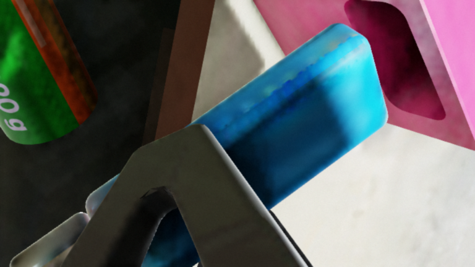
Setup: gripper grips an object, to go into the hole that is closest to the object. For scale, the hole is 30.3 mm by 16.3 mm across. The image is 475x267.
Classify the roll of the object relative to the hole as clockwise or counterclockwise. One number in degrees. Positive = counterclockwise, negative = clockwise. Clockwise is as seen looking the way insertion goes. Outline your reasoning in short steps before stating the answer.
Across its leading end, its midline runs from [352, 59] to [384, 82]
Matched to the hole, that would run from [354, 64] to [383, 77]
So it's rolled about 13° clockwise
Final answer: -13
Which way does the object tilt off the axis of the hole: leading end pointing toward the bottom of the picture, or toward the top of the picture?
Down
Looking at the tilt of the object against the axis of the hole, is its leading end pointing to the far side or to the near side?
Near side
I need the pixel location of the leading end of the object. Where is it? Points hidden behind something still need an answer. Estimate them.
[368, 70]
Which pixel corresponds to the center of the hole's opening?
[395, 62]
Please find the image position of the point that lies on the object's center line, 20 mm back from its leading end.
[288, 128]
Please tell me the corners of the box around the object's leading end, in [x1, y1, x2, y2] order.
[338, 14, 394, 122]
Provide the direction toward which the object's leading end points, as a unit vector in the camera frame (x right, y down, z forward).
[0.81, -0.58, 0.10]
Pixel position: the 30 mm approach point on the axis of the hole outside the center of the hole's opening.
[294, 163]
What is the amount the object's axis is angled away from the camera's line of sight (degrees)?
70°
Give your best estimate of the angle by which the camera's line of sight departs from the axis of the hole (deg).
60°
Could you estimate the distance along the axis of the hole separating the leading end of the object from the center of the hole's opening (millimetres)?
5.4 mm
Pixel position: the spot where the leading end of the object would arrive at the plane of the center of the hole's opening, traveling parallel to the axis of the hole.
[385, 53]
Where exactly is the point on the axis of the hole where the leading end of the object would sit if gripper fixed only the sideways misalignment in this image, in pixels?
[377, 79]
